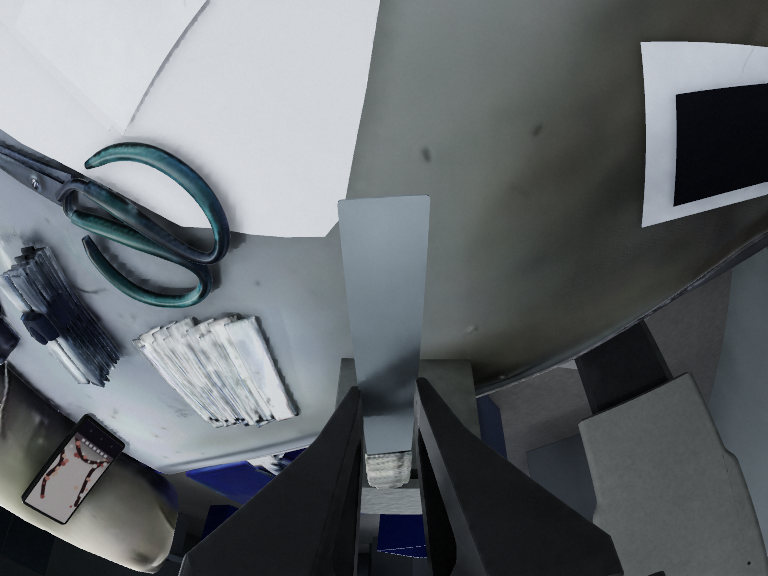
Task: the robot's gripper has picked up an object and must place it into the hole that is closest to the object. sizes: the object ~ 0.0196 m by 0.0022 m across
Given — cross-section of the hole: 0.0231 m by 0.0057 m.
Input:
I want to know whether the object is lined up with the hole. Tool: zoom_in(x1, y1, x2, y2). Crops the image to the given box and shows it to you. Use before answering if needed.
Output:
zoom_in(330, 390, 490, 550)
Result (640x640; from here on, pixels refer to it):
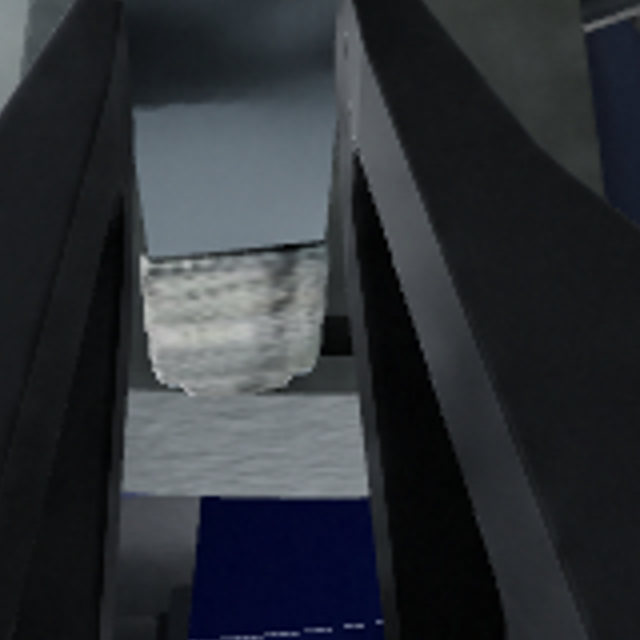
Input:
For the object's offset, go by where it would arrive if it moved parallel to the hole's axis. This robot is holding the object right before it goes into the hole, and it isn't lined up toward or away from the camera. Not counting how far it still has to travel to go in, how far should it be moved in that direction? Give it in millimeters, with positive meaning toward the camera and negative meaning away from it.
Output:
-8 mm
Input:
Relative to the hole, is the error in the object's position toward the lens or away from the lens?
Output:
Toward the lens
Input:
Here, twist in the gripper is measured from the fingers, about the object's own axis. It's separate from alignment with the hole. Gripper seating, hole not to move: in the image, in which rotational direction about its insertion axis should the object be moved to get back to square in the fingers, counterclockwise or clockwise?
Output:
Clockwise
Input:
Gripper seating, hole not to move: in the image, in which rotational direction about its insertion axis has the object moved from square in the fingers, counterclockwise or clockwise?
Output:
Counterclockwise
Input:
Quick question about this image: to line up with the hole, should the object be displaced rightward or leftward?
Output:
It should be displaced rightward.
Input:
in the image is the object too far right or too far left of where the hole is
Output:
too far left
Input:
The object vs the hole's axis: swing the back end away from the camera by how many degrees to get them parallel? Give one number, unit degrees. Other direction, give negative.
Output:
-1
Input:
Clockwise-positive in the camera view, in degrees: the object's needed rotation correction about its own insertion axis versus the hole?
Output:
8°
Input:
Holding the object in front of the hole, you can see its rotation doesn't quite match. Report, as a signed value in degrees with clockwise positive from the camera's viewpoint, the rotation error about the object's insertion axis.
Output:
-8 degrees
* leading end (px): [237, 387]
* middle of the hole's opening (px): [328, 335]
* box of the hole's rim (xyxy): [235, 314, 420, 355]
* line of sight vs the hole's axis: 20°
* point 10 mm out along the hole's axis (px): [332, 307]
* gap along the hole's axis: 0 mm
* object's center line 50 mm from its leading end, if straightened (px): [238, 228]
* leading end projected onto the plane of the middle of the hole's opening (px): [237, 388]
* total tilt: 1°
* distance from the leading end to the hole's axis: 13 mm
